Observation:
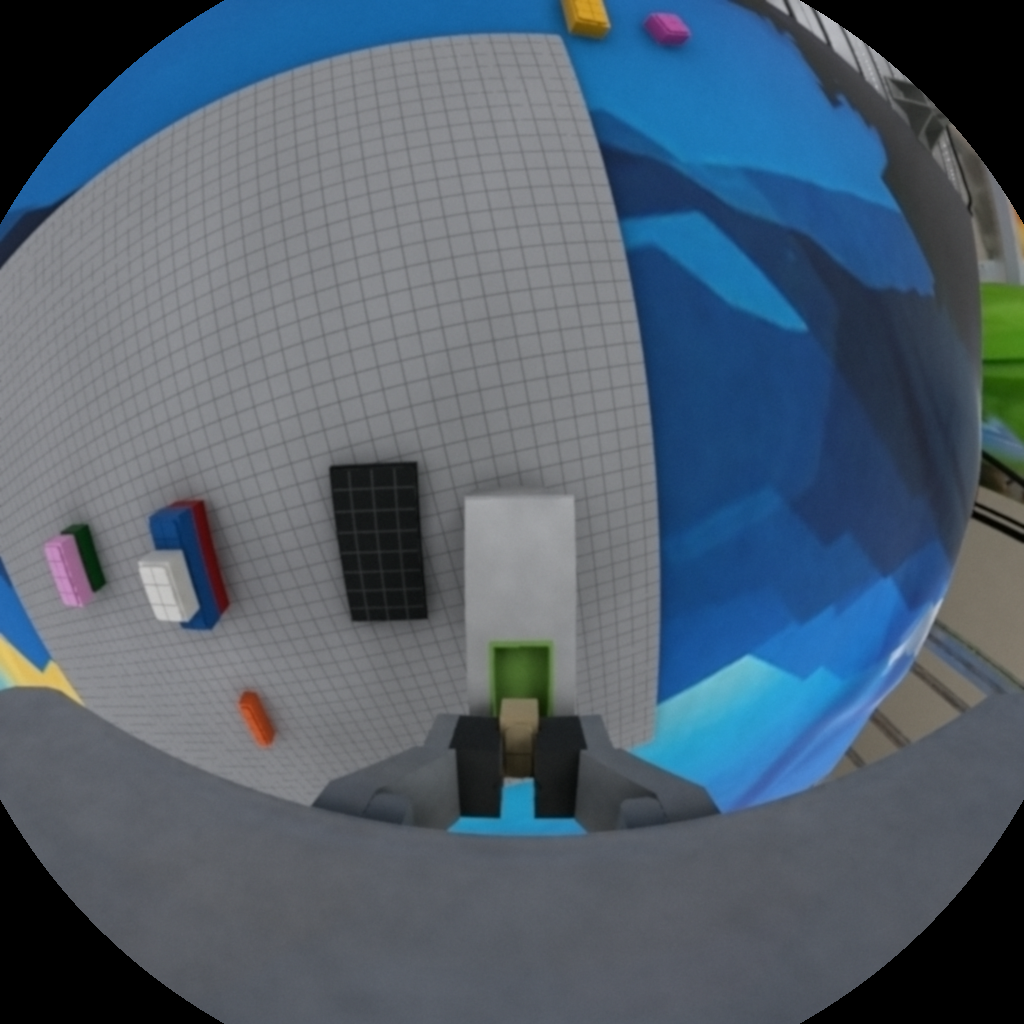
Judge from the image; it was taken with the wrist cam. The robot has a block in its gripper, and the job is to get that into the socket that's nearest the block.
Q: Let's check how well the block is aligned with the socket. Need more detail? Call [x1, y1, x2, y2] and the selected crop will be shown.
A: [390, 620, 640, 870]
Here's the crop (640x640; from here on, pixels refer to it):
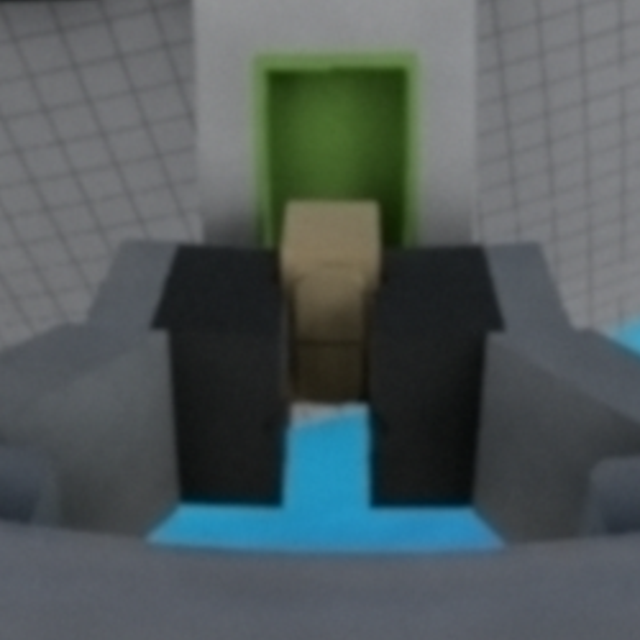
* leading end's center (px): [331, 278]
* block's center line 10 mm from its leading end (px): [329, 333]
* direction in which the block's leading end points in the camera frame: [0.04, 0.05, 1.00]
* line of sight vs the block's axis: 27.8 deg
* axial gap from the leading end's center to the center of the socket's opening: 7.4 mm
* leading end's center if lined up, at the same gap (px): [337, 201]
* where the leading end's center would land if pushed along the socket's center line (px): [331, 249]
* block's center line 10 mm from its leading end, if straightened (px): [331, 325]

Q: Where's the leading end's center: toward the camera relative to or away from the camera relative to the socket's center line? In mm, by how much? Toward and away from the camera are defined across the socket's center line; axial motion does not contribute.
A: away, 7.7 mm

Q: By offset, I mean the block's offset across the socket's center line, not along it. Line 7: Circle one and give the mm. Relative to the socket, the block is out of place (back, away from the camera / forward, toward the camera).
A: Back, away from the camera, 7.7 mm

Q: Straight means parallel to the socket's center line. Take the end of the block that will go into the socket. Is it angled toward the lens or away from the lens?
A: Toward the lens

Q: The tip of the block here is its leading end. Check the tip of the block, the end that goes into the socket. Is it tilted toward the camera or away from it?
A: Toward the camera

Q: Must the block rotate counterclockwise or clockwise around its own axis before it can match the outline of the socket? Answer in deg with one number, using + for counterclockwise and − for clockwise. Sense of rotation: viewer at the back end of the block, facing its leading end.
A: 1.0
